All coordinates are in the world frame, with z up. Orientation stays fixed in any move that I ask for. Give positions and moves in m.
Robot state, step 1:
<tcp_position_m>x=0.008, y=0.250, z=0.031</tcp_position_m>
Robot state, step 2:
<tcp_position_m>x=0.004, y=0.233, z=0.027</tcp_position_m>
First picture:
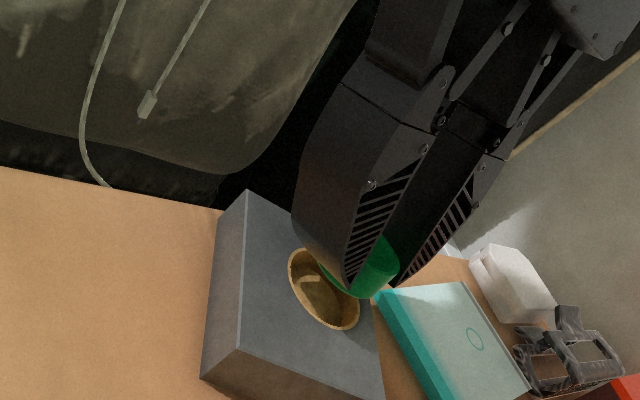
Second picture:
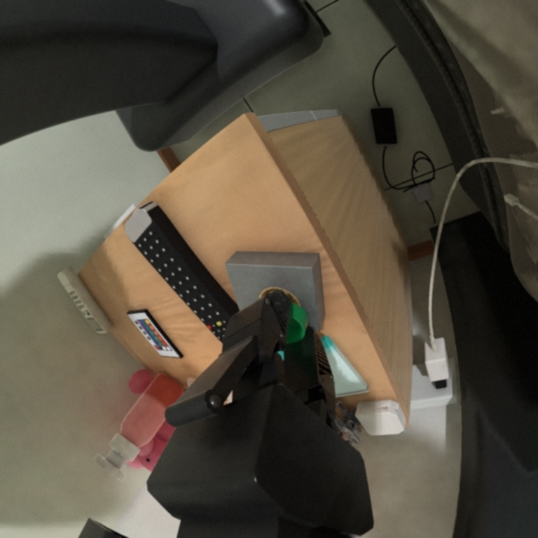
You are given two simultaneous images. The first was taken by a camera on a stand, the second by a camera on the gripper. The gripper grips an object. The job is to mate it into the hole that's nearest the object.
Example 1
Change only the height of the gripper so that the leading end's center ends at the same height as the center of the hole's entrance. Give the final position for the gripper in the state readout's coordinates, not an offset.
x=0.004, y=0.233, z=0.022

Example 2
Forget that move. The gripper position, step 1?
x=0.008, y=0.250, z=0.031
